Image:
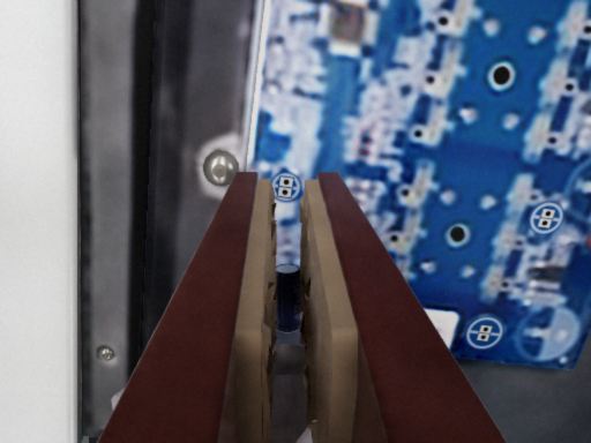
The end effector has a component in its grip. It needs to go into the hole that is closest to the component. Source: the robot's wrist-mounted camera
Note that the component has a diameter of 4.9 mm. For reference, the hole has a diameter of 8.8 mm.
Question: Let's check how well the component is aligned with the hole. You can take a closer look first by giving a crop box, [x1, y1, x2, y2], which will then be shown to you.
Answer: [180, 220, 380, 420]
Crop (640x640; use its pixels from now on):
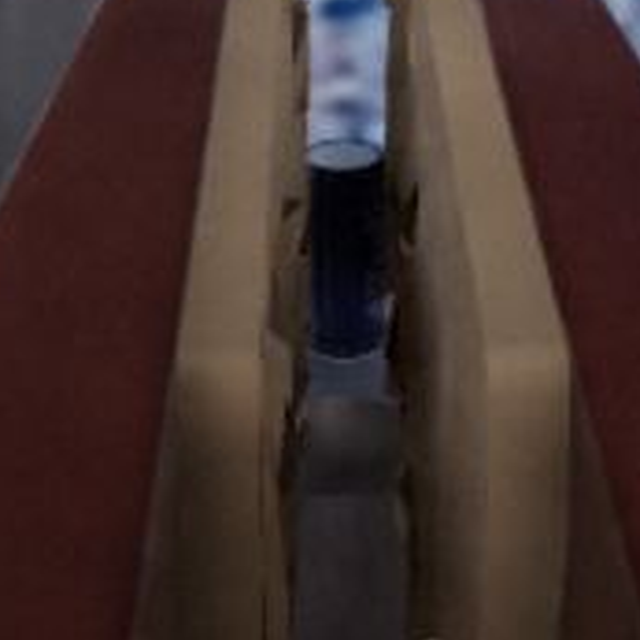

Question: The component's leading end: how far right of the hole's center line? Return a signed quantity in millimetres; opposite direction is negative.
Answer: 0

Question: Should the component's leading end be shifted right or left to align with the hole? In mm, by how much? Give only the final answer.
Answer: 0 mm

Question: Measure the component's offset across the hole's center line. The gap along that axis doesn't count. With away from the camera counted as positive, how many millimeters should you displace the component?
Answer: -4 mm

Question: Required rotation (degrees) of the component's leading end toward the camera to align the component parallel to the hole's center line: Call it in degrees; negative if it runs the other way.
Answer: -2
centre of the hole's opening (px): (340, 444)
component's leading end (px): (344, 341)
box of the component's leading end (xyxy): [298, 318, 390, 366]
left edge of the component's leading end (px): (298, 342)
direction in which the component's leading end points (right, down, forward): [0.00, 0.96, 0.28]
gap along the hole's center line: 3 mm
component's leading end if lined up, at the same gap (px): (341, 387)
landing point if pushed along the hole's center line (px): (343, 396)
